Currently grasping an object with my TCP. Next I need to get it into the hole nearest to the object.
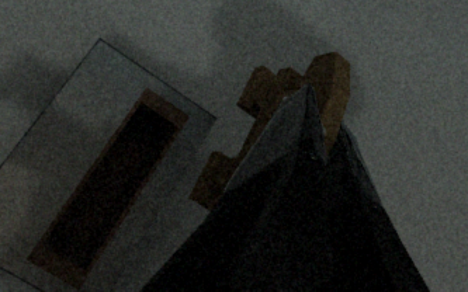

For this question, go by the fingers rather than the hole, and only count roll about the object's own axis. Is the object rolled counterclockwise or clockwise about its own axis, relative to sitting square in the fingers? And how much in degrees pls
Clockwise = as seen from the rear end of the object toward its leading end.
1° clockwise

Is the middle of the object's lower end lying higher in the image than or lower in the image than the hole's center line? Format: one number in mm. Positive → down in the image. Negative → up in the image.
-14.6

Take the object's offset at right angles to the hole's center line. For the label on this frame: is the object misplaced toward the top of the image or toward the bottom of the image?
Top

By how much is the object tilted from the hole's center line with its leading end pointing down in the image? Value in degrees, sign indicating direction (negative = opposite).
3

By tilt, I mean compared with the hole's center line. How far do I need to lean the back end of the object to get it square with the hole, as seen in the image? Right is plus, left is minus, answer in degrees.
-10°
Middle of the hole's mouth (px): (114, 182)
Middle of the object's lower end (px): (237, 136)
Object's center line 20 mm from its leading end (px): (271, 136)
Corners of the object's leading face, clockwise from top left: (255, 66), (279, 84), (217, 215), (188, 197)
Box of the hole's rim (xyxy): [42, 102, 178, 270]
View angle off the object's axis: 29°
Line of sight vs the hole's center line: 10°
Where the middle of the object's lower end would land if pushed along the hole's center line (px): (221, 133)
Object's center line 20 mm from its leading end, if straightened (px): (260, 140)
